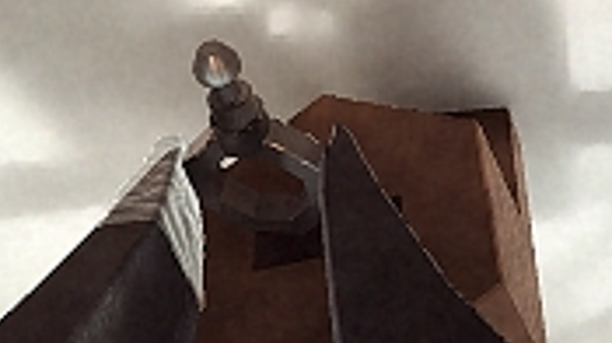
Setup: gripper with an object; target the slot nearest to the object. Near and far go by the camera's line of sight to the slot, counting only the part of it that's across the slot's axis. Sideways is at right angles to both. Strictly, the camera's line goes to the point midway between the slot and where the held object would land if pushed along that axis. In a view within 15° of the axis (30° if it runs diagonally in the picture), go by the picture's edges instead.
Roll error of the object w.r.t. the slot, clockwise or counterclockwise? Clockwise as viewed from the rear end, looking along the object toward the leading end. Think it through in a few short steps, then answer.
Across its leading end, its midline runs from (244, 218) to (319, 222)
Matched to the slot, that would run from (243, 225) to (319, 215)
So it's rolled about 13° clockwise
Answer: clockwise
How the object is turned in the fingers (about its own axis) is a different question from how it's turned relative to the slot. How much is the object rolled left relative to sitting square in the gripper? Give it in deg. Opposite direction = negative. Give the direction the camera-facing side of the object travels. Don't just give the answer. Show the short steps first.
Across its leading end, its midline runs from (244, 218) to (319, 222)
Square in the fingers, that would run from (243, 226) to (319, 214)
So it's rolled about 13° left
Answer: 13
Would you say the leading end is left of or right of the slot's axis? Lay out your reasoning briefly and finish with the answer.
Leading end at (281, 220), slot at (326, 233)
Gap along the axis ≈ 7.3 mm
Pushed straight in, it lands at (300, 245)
Its miss has a component of 28.2 px left
Scale that way ≈ 6.55 px/mm
Offset = 28.2 / 6.55 = 4.3 mm
Answer: left
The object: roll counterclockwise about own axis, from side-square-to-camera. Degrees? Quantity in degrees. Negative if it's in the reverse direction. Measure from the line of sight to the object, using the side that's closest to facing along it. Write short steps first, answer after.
Across its leading end, its midline runs from (244, 218) to (319, 222)
Square to the camera, that would run from (244, 235) to (317, 205)
So it's rolled about 32° clockwise
Answer: -32
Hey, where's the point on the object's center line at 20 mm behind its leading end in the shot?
(245, 133)
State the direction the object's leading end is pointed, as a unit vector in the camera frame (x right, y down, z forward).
[0.26, 0.67, 0.70]
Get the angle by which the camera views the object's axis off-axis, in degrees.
39
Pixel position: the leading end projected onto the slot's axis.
(307, 207)
